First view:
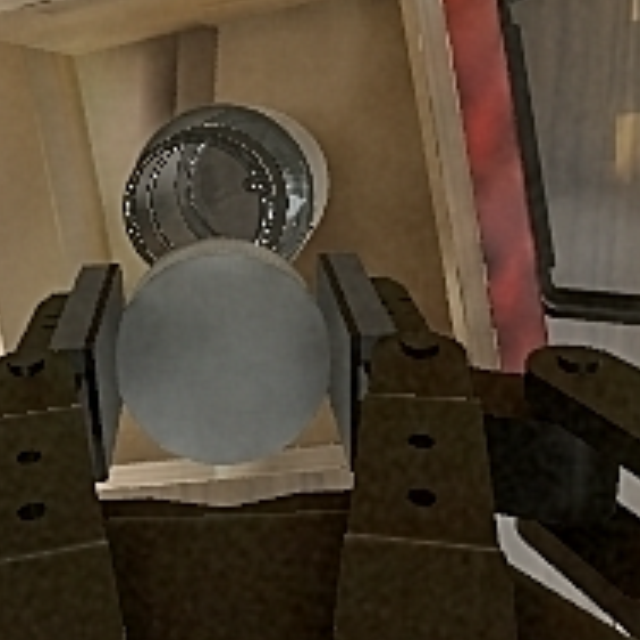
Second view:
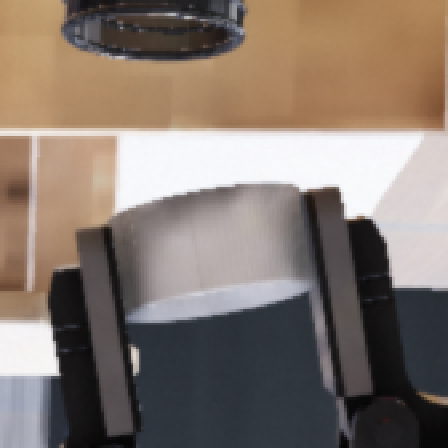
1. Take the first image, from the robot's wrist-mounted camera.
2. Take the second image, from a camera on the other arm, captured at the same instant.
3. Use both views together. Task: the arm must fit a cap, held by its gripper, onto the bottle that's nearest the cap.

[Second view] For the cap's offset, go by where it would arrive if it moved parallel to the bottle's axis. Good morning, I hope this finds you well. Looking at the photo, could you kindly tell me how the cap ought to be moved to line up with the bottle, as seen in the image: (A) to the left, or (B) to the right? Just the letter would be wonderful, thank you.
A
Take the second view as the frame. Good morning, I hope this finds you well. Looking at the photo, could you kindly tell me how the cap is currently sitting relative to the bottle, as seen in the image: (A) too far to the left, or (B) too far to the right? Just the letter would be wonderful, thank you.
B
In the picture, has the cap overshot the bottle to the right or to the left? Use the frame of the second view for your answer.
It has overshot to the right.
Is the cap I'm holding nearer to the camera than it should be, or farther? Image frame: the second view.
It's farther than it should be.
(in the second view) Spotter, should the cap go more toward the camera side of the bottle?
Yes
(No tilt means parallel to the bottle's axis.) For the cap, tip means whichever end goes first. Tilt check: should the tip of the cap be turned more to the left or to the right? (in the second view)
right
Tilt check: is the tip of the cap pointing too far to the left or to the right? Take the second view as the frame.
left
